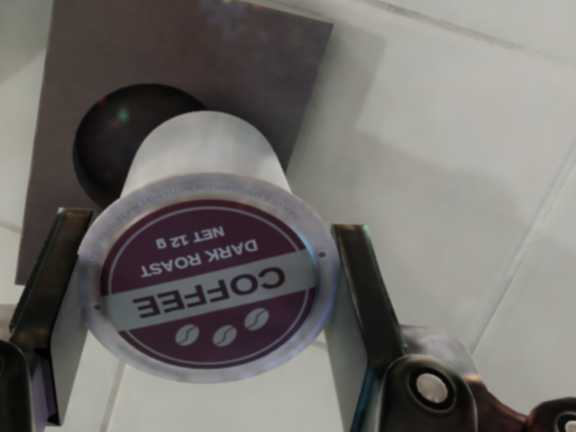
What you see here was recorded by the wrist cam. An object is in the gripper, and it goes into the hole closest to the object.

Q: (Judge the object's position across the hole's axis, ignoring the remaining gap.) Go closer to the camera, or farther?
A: Closer.

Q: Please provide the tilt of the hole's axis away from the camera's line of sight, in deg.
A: 23°

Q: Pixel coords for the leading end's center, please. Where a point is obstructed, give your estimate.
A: (205, 176)

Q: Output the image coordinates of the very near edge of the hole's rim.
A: (134, 84)

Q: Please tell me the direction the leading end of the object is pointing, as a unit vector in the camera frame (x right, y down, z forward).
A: [-0.04, -0.48, 0.87]

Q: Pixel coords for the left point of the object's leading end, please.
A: (134, 185)

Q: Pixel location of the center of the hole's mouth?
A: (149, 156)

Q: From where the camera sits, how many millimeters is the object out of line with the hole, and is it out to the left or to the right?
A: 13.3 mm, to the right

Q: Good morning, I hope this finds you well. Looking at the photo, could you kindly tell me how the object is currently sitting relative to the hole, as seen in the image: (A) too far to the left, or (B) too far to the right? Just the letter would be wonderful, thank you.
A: B

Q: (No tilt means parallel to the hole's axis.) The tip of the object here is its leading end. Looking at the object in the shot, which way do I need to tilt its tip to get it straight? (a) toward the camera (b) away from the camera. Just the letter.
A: b

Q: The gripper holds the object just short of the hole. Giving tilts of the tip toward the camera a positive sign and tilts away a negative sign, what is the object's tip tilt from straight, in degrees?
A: +3°

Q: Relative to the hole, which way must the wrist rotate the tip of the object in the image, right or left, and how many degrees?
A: Left, 7 degrees

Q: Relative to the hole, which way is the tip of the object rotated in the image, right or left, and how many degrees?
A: Right, 7 degrees

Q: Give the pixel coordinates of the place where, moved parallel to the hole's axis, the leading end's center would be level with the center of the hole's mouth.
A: (201, 162)

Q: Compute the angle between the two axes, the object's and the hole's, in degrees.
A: 7°
